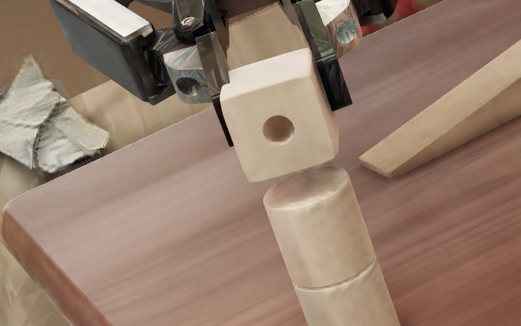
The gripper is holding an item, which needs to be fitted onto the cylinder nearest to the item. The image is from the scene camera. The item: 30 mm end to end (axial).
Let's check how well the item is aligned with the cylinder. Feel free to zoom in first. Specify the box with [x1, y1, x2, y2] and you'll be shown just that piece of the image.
[180, 0, 420, 240]
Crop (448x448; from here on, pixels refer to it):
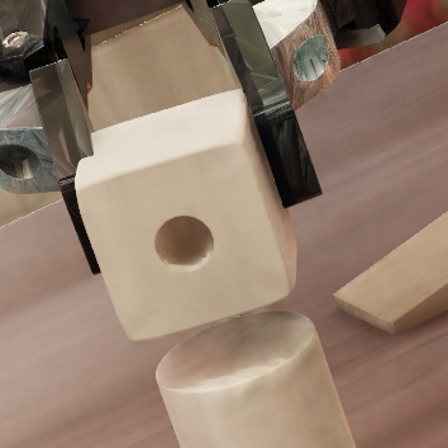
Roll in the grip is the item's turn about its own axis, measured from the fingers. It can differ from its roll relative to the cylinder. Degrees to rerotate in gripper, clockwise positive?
-8°
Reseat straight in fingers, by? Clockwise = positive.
-8°
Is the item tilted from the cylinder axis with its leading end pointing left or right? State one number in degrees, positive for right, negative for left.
0
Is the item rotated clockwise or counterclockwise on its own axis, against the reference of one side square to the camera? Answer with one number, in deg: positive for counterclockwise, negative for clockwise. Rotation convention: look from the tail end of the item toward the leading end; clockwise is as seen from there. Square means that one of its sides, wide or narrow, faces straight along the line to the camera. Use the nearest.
-9
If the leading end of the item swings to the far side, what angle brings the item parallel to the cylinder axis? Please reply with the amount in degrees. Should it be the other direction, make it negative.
1
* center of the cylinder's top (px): (233,349)
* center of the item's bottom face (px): (215,293)
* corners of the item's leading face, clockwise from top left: (137,288), (299,240), (297,299), (128,348)
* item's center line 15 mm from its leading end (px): (187,214)
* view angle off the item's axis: 70°
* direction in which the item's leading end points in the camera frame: [0.32, 0.89, 0.34]
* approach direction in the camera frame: [0.32, 0.88, 0.35]
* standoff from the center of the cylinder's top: 11 mm
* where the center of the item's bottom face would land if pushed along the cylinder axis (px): (234,348)
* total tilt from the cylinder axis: 1°
